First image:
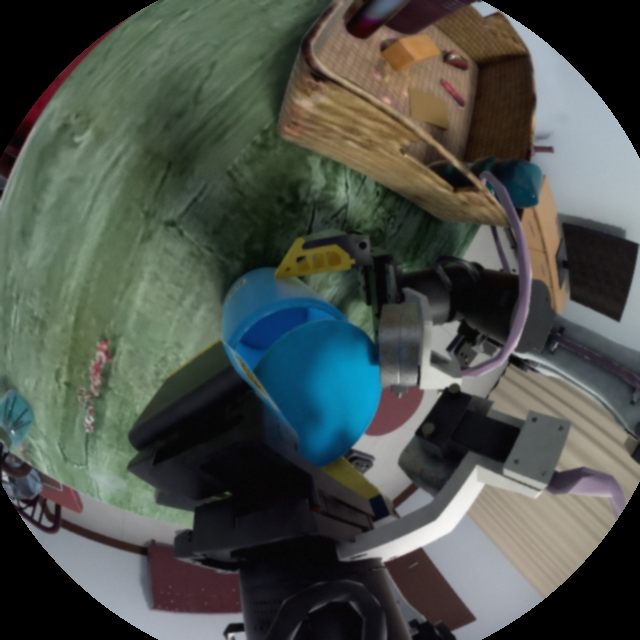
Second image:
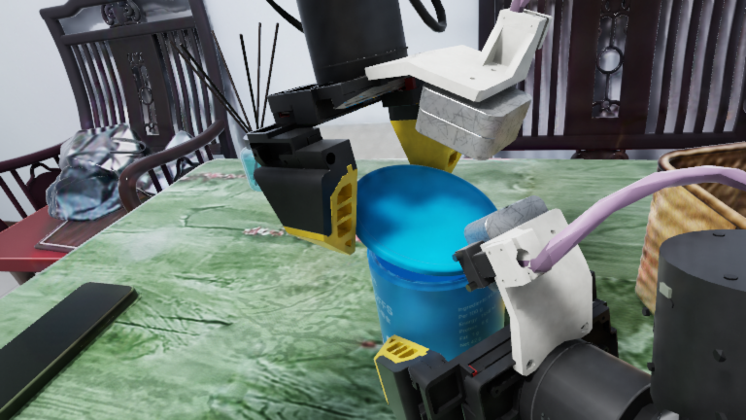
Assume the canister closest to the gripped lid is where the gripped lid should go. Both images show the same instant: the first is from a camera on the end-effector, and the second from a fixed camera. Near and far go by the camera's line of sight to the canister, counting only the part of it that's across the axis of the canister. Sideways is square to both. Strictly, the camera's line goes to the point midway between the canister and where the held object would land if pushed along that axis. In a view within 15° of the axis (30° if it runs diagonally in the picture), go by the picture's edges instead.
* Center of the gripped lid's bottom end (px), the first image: (321, 401)
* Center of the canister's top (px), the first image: (295, 368)
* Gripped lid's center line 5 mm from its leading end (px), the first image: (326, 404)
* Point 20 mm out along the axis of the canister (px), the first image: (304, 385)
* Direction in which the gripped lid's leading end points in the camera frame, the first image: [-0.57, -0.12, 0.81]
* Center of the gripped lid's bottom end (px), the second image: (424, 215)
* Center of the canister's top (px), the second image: (434, 240)
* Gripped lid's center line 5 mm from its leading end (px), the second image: (426, 209)
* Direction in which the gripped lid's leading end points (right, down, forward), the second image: [-0.15, 0.75, 0.64]
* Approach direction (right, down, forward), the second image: [0.14, 0.85, 0.50]
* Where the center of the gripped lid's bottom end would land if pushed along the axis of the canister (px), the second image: (428, 250)
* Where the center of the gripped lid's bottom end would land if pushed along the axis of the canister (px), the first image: (307, 376)
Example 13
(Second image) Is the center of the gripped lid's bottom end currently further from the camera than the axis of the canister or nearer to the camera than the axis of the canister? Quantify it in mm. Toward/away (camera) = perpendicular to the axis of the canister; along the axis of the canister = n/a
11.0 mm nearer
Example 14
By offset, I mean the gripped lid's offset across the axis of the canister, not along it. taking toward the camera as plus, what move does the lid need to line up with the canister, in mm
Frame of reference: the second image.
-11.0 mm
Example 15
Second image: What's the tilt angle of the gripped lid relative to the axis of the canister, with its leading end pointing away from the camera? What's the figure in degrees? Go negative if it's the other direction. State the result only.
9
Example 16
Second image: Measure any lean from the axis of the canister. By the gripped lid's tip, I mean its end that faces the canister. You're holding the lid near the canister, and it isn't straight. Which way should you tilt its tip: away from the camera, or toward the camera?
toward
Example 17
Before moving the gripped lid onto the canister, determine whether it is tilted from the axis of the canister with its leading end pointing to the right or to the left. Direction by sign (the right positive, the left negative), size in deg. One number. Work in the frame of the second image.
-17
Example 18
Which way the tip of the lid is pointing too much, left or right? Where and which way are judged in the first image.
It points too much to the left.
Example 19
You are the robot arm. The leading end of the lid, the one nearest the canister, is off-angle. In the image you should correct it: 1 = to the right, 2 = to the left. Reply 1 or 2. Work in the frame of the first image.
1
